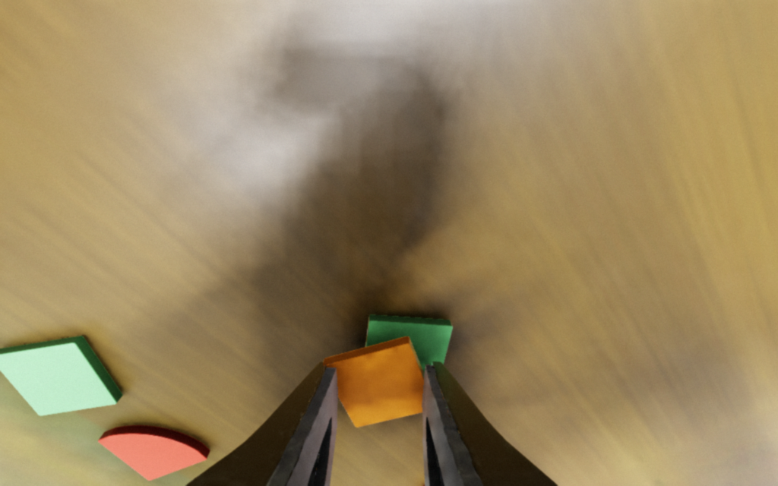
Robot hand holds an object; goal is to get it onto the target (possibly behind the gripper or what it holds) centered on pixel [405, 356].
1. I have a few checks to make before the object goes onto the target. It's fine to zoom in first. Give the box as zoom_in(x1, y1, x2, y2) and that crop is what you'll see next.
zoom_in(200, 216, 470, 486)
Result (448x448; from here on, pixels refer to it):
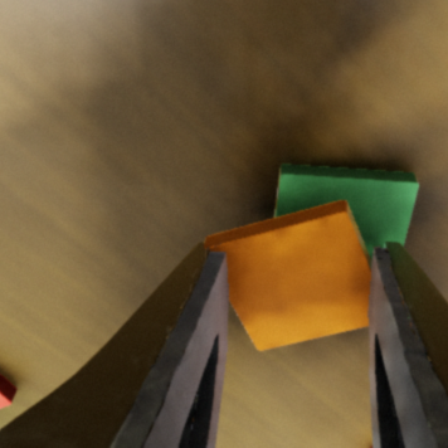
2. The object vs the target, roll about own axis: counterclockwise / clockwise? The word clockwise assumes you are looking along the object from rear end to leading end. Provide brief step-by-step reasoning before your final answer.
Across its leading end, its midline runs from x=233, y=288 to x=369, y=254
Matched to the target, that would run from x=227, y=263 to x=371, y=279
So it's rolled about 27° counterclockwise
=> Counterclockwise
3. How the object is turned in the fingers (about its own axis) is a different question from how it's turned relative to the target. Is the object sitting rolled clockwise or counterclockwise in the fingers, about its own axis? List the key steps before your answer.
Across its leading end, its midline runs from x=233, y=288 to x=369, y=254
Square in the fingers, that would run from x=227, y=269 to x=372, y=274
So it's rolled about 21° counterclockwise
=> Counterclockwise
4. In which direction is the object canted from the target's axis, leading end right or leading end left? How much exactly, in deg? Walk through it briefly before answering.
Leading end at x=300, y=271
10 mm back along its center line: x=297, y=321
If it were straight, that would be at x=302, y=322
The difference has a component of 5.2 px left
At about 6.48 px/mm, that's 5.2 / 6.48 = 0.8 mm
Its rear end leans asin(0.8 / 10) = 5° that way, so its leading end points right
=> 5° right
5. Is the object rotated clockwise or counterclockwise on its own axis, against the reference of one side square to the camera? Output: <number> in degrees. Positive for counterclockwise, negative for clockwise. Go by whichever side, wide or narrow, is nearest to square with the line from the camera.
23
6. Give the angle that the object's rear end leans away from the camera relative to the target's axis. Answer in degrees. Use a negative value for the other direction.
-1
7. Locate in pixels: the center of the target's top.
x=340, y=233
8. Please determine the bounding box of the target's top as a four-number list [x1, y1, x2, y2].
[267, 174, 420, 285]
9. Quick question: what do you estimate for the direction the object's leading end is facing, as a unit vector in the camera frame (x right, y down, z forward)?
[0.02, -0.41, 0.91]
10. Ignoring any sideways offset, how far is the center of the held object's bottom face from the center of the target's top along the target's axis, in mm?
8.1 mm
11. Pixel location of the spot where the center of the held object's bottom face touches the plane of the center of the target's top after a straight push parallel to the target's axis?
x=298, y=237
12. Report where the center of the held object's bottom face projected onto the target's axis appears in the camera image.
x=345, y=267
